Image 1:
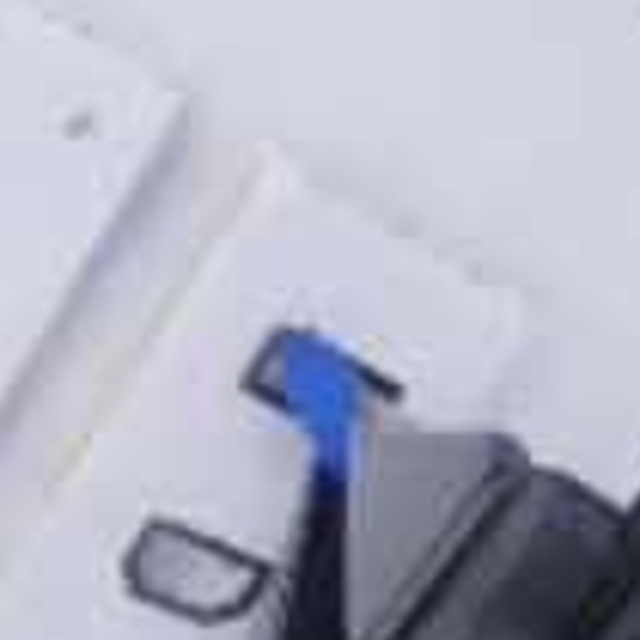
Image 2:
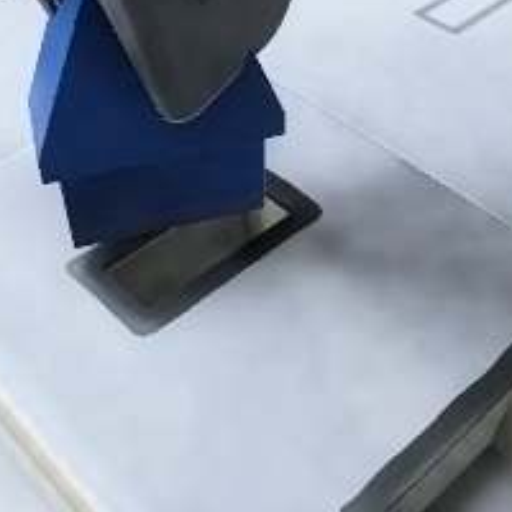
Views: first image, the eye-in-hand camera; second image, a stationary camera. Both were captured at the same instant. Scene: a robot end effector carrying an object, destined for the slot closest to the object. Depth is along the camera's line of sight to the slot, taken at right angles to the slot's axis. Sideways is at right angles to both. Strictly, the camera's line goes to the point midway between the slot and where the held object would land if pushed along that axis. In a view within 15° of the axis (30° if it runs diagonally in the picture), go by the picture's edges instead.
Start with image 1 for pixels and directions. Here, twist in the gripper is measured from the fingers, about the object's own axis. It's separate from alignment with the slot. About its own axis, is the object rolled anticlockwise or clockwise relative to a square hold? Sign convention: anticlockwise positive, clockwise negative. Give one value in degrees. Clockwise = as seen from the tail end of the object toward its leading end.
-28
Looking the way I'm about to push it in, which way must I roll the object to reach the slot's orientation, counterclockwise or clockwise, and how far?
Counterclockwise, 26°.
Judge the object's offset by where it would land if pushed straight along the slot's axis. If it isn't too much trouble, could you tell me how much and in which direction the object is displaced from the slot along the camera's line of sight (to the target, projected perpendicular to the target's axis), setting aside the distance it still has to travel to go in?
3.2 mm toward the camera
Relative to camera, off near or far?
Near
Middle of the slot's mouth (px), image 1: x=322, y=387
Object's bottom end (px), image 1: x=324, y=384
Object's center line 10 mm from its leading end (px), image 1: x=341, y=416
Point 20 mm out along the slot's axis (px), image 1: x=358, y=455
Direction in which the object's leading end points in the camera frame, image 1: [-0.21, -0.41, 0.89]
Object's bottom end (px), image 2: x=163, y=205
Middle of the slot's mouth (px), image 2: x=199, y=238
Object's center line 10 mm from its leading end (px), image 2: x=154, y=122
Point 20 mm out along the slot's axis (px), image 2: x=190, y=70
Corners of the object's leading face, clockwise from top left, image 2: x=64, y=202, x=246, y=164, x=265, y=207, x=74, y=248
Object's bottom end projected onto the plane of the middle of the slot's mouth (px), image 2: x=166, y=239
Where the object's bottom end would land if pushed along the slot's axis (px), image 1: x=316, y=369
